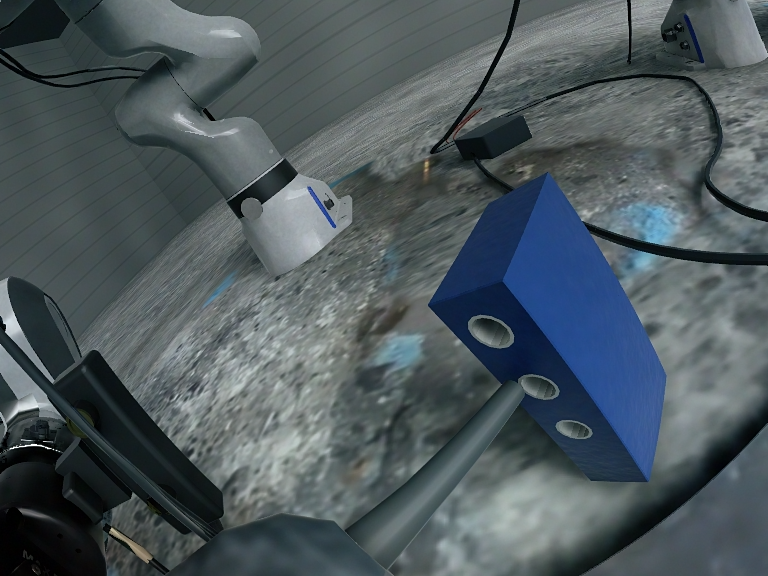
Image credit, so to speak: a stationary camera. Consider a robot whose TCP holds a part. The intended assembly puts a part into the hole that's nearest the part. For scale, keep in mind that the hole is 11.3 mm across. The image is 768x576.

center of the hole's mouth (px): (538, 387)
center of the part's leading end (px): (514, 389)
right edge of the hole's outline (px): (555, 393)
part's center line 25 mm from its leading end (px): (463, 450)
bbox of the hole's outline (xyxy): [521, 376, 555, 397]
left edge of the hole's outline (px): (521, 381)
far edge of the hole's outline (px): (534, 395)
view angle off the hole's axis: 60°
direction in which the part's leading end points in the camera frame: [0.70, -0.55, 0.46]
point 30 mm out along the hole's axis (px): (502, 477)
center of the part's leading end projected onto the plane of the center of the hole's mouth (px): (518, 379)
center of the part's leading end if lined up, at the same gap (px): (534, 397)

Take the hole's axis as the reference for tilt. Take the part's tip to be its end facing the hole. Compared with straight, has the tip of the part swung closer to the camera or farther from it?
farther

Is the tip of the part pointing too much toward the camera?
No

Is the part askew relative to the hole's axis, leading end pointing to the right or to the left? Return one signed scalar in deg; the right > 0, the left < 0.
14

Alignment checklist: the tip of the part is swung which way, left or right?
right
